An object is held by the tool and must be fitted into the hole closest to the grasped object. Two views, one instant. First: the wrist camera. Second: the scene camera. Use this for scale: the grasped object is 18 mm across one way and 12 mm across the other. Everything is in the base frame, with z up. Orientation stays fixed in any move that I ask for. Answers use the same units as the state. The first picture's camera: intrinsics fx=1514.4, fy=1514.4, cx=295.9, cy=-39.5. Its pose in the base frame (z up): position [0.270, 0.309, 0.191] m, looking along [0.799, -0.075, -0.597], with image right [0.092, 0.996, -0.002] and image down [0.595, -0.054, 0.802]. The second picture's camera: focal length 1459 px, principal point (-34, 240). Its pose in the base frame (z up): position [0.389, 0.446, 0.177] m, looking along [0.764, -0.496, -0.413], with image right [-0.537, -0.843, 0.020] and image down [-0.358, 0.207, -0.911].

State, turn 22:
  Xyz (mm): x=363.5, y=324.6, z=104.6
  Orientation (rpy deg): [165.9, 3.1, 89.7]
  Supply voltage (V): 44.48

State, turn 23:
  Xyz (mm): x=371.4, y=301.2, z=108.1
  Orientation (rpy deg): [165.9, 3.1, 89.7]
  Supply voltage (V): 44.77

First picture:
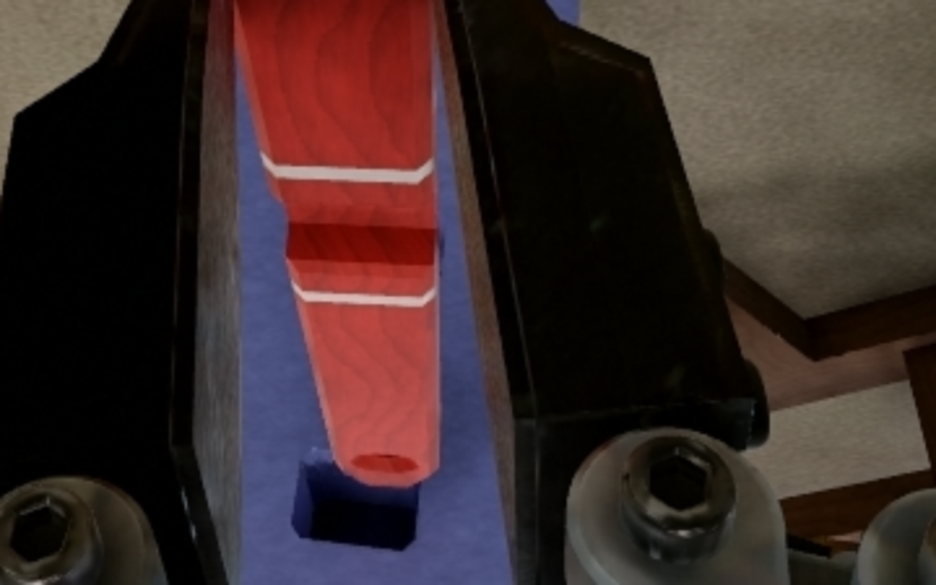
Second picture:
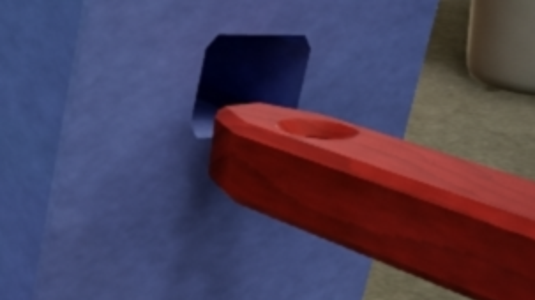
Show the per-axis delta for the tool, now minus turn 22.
x=7.9, y=-23.4, z=3.5
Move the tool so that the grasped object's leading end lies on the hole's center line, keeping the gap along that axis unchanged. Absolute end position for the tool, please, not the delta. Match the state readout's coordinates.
x=371.4, y=294.9, z=114.8
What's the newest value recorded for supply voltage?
44.77 V
